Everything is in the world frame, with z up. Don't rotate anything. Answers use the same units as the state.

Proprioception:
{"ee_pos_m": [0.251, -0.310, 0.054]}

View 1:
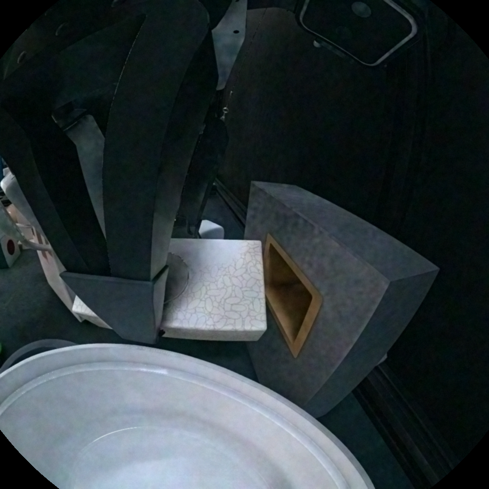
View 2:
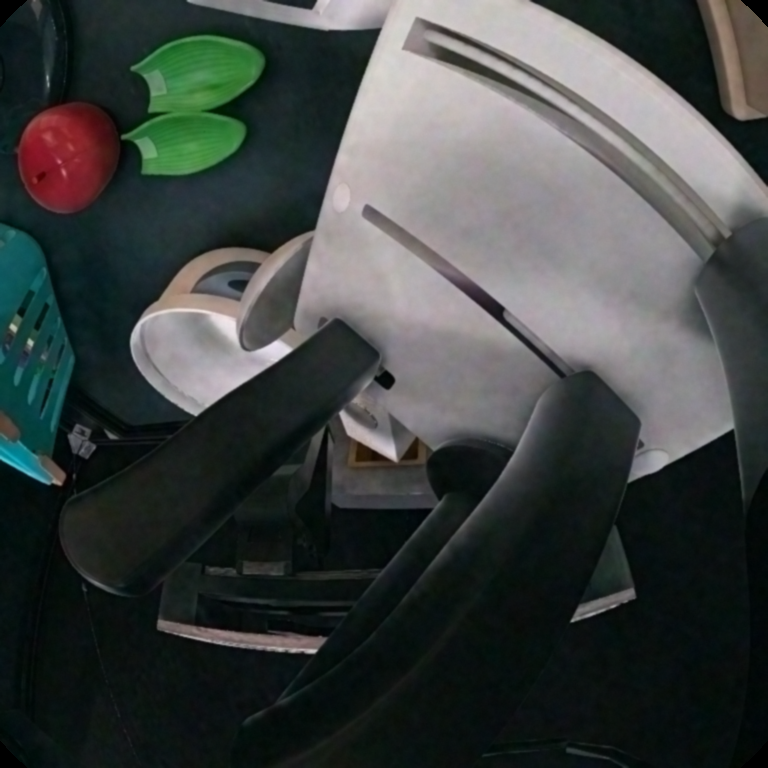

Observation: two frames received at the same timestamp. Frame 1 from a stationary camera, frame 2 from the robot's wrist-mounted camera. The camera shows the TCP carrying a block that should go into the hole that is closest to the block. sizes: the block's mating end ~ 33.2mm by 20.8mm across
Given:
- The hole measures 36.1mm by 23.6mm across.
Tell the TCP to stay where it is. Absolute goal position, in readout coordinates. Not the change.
[0.251, -0.310, 0.054]
